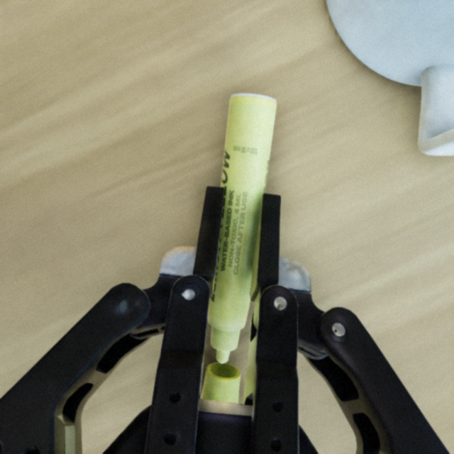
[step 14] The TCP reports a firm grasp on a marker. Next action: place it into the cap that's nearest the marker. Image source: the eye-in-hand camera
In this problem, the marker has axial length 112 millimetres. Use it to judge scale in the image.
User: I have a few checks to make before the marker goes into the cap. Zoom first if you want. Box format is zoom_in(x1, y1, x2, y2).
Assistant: zoom_in(150, 320, 280, 450)
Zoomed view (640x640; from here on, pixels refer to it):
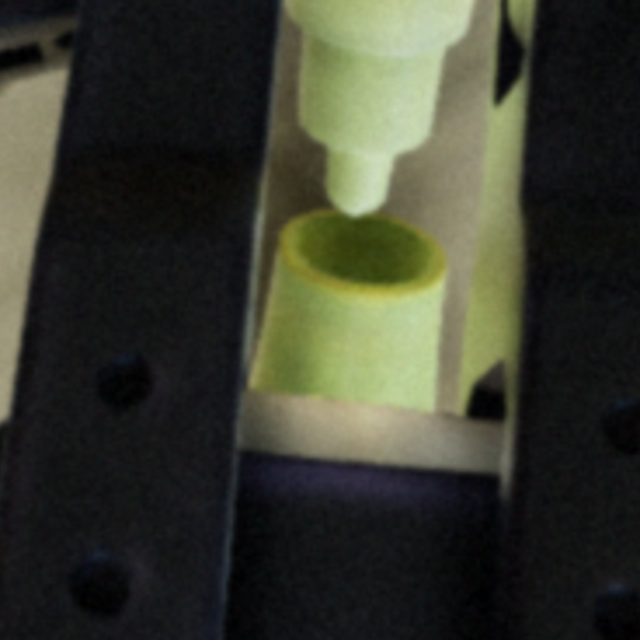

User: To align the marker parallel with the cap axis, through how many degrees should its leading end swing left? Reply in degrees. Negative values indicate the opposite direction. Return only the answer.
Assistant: 1.1

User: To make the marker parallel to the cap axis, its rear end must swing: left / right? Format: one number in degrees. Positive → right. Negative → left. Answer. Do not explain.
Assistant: 1.1

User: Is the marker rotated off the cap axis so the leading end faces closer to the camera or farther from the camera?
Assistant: farther

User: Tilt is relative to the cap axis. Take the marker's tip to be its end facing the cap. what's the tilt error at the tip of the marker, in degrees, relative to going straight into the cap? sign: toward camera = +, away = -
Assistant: -4.4°

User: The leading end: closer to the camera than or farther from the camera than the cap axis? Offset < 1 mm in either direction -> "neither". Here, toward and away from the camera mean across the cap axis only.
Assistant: closer

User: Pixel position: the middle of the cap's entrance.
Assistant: (363,248)

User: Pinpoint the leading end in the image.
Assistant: (352,216)

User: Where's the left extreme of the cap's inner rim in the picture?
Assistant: (294,237)

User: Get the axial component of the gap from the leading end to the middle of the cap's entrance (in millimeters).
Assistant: 5.4

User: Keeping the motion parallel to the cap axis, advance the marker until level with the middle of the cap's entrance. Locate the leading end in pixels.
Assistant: (344,274)
